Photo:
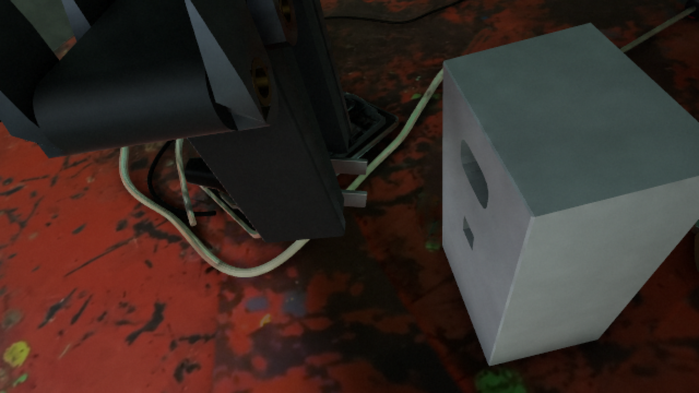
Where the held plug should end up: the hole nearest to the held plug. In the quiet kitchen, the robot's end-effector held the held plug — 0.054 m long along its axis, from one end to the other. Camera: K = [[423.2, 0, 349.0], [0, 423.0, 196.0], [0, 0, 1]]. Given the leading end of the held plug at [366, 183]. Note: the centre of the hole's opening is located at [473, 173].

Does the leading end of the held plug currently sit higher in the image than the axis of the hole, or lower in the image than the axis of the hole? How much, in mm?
5 mm higher

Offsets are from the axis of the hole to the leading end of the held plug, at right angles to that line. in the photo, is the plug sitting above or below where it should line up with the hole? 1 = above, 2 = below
1

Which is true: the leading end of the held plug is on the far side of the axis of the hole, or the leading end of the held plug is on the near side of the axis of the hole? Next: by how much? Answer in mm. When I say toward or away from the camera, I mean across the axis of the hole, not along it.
3 mm to the near side

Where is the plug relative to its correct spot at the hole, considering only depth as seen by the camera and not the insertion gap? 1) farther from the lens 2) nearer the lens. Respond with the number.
2

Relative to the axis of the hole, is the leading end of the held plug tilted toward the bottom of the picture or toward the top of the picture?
down

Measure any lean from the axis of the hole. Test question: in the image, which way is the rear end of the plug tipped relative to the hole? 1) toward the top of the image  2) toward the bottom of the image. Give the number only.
1

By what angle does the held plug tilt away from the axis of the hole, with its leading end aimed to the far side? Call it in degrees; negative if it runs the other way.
3

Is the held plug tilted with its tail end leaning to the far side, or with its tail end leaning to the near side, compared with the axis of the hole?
near side

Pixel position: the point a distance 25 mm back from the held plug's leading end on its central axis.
[284, 177]

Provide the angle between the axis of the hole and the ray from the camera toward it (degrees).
74

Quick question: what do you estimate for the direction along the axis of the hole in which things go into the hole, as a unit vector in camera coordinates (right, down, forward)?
[0.97, -0.25, -0.02]

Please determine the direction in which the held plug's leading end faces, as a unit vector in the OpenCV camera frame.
[1.00, 0.07, 0.02]

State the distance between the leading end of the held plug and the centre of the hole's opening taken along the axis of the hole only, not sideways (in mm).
33

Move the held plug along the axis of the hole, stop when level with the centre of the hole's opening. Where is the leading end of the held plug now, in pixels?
[471, 156]

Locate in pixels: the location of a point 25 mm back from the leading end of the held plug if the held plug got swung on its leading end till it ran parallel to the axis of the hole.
[287, 203]
